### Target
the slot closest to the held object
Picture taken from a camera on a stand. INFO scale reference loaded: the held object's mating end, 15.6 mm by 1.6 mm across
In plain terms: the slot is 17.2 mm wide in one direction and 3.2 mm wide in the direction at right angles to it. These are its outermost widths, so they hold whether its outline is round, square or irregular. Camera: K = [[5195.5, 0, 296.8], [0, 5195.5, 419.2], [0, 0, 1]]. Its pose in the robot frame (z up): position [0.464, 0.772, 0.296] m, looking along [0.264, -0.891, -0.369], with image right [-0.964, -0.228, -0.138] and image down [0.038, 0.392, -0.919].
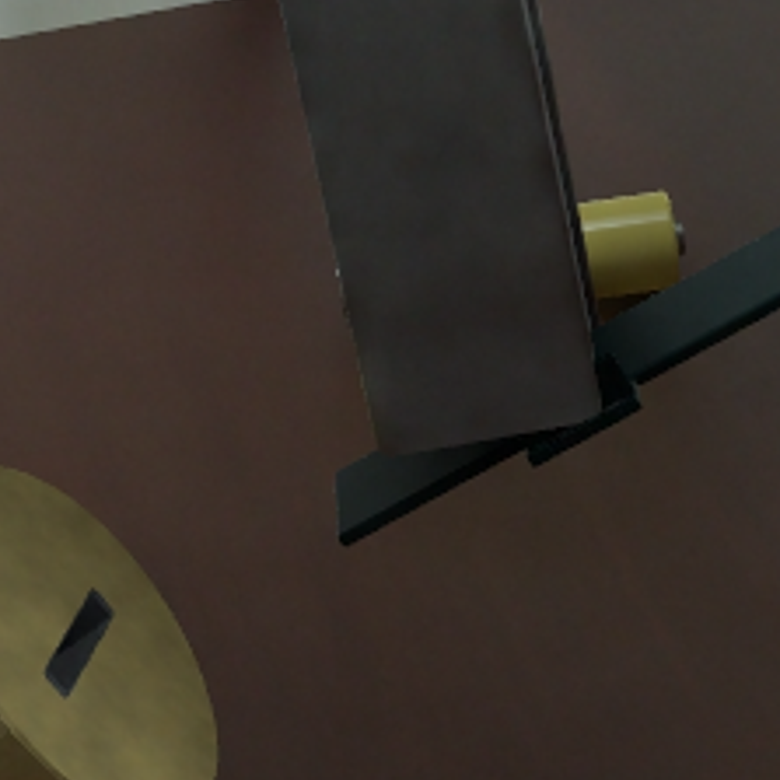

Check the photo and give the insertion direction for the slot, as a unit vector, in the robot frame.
[0.85, 0.00, -0.53]
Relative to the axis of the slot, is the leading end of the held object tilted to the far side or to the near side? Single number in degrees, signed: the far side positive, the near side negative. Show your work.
If it were straight, the held object would be seen about 65° from end-on
It's seen about 79° from end-on
Its back end leans 79 - 65 = 14° to the far side, so its leading end points to the near side
=> -14
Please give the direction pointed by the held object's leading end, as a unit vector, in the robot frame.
[0.90, 0.21, -0.39]
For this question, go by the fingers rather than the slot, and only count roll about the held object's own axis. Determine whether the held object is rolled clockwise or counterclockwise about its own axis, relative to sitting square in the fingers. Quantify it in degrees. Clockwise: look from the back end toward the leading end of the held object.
counterclockwise, 8 degrees
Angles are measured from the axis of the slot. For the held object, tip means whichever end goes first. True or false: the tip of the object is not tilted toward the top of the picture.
False
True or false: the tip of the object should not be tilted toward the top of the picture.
True
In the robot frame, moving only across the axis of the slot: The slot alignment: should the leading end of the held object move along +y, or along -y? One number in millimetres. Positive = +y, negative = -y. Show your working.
Move toward the bottom of the picture ≈ -3.6 mm, along [-0.51, 0.21, -0.83]
Move to the far side ≈ -5.2 mm, along [-0.11, -0.98, -0.18]
y: -3.6 × 0.21 + -5.2 × -0.98 = 4.3 mm
=> 4.3
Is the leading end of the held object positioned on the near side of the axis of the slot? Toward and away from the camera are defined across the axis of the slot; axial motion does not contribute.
no
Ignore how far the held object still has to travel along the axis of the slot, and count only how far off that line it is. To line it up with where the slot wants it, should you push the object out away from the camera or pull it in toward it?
Pull in
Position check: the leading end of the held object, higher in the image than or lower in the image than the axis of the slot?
lower
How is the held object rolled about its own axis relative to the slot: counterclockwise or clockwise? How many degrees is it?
counterclockwise, 7 degrees
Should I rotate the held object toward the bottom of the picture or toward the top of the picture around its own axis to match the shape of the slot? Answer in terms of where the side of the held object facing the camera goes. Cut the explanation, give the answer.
up
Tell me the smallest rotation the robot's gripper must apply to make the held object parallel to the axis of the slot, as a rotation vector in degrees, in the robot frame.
[-6, 8, -10]
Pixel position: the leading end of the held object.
(338, 510)
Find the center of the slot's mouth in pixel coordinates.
(79, 642)
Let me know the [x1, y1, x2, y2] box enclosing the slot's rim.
[46, 592, 111, 693]
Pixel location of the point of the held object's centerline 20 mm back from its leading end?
(515, 413)
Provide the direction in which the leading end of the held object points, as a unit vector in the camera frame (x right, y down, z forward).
[-0.86, 0.48, 0.19]
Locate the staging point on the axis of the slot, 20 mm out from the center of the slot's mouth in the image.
(229, 540)
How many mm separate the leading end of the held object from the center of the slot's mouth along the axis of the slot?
29.1 mm
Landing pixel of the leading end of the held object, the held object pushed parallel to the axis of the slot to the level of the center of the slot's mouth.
(119, 658)
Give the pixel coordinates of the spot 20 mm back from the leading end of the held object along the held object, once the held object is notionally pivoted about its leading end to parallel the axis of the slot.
(494, 405)
